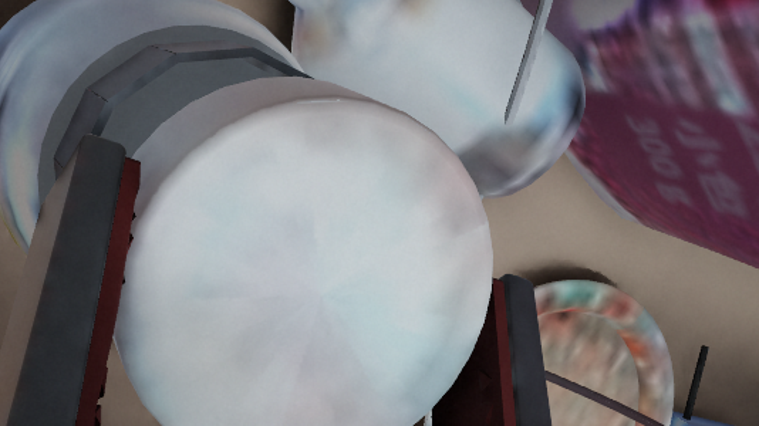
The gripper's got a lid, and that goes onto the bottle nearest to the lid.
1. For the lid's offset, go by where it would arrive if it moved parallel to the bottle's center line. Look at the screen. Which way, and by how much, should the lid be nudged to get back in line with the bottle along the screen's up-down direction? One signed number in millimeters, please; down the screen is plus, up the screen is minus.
-6.5 mm
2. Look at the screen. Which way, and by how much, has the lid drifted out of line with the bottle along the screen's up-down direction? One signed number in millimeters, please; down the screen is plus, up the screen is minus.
+6.5 mm
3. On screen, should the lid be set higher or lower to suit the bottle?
higher
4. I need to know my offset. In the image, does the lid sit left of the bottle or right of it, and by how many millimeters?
Right of it, 5.0 mm
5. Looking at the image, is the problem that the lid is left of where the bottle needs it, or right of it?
It's right of it.
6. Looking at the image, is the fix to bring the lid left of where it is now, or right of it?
The fix is to bring it left.
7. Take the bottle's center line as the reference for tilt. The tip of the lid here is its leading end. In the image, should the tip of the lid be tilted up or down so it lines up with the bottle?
down
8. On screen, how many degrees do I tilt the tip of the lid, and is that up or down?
2.0°, down
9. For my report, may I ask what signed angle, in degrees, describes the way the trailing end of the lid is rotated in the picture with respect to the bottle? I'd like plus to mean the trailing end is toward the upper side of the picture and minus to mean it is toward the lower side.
-2.0°
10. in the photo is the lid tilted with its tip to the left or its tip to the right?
right
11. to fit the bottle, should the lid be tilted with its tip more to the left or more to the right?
left
